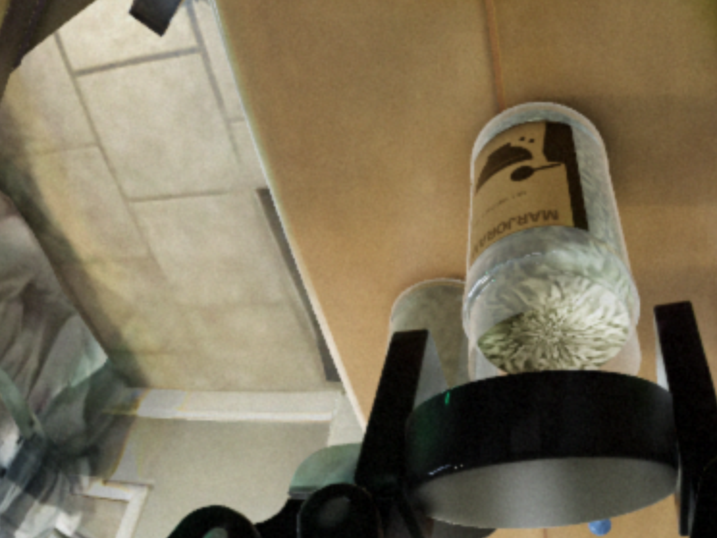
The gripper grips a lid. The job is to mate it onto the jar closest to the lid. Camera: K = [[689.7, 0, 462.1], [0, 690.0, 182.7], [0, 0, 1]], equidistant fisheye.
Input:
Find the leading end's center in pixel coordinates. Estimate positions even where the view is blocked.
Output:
(541, 426)

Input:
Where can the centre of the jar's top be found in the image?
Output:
(552, 332)

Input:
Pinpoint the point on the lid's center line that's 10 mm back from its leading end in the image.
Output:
(545, 484)

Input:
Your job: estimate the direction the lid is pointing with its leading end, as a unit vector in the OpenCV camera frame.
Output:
[-0.01, -0.75, 0.66]

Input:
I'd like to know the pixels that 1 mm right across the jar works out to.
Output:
4.2

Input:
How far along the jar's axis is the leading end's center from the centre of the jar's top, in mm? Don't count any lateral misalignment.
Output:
46.8 mm

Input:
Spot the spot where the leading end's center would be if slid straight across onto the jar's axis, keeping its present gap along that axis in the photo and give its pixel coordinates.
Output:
(562, 505)

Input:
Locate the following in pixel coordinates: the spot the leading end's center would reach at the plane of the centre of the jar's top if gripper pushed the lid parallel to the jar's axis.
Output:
(532, 244)

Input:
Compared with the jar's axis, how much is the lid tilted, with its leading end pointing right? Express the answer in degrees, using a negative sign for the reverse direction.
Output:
-1

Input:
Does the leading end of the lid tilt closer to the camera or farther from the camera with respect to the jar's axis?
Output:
closer

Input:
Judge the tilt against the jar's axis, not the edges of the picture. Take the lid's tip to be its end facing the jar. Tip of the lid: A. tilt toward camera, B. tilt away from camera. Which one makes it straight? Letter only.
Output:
B

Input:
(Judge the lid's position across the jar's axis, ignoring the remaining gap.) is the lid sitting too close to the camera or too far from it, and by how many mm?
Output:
too close to the camera, 28.0 mm

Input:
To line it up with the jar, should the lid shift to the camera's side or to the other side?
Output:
the other side
